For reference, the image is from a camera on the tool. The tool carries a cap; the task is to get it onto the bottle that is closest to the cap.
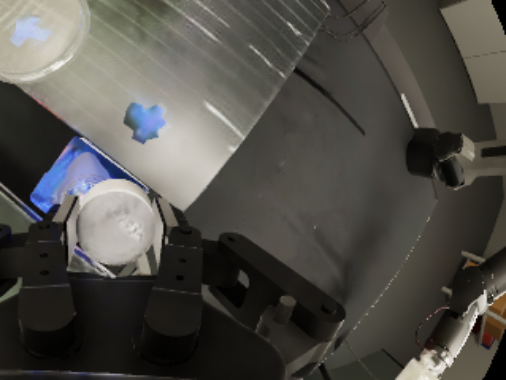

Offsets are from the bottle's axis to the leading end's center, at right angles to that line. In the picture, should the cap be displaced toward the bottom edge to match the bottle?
Yes
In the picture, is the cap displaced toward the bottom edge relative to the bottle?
No
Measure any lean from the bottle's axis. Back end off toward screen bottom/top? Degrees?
Toward screen bottom, 5°
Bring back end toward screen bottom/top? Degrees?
Toward screen top, 5°
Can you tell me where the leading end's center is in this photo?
(116, 214)
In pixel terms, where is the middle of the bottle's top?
(84, 209)
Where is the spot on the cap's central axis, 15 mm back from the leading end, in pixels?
(115, 224)
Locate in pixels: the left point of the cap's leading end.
(79, 214)
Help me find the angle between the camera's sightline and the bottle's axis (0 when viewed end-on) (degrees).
14
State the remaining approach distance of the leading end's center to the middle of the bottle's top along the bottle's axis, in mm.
Unclear from nearly end-on: probably 20 to 40 mm. A side view would help.
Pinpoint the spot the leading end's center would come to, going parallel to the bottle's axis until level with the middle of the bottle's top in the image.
(116, 206)
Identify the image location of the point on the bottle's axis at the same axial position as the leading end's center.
(79, 218)
